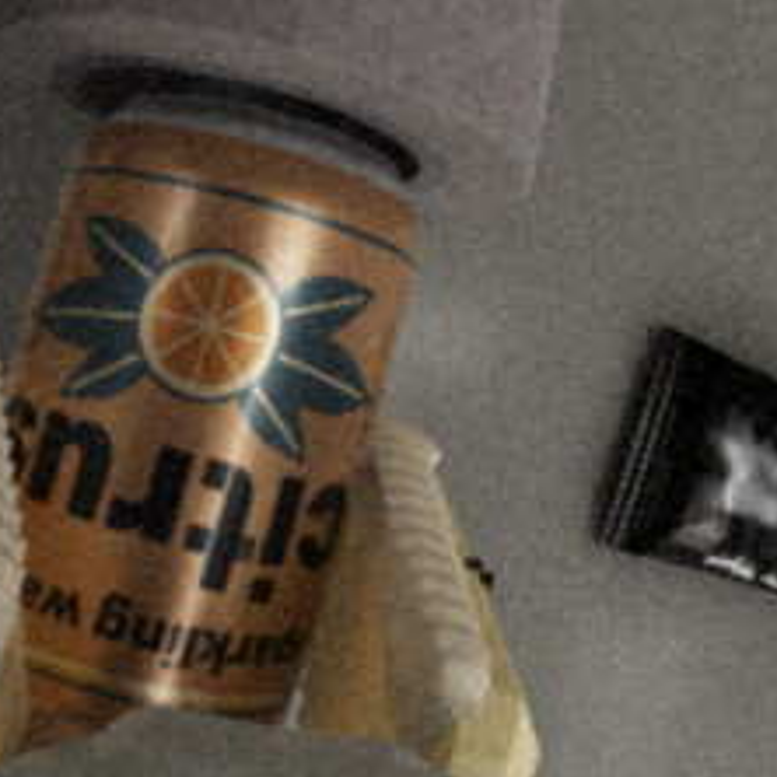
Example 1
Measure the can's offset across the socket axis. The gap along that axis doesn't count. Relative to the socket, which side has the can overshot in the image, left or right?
Right
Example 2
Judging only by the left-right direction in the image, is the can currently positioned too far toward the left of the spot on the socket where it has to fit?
No
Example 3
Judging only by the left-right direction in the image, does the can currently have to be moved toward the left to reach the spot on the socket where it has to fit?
Yes
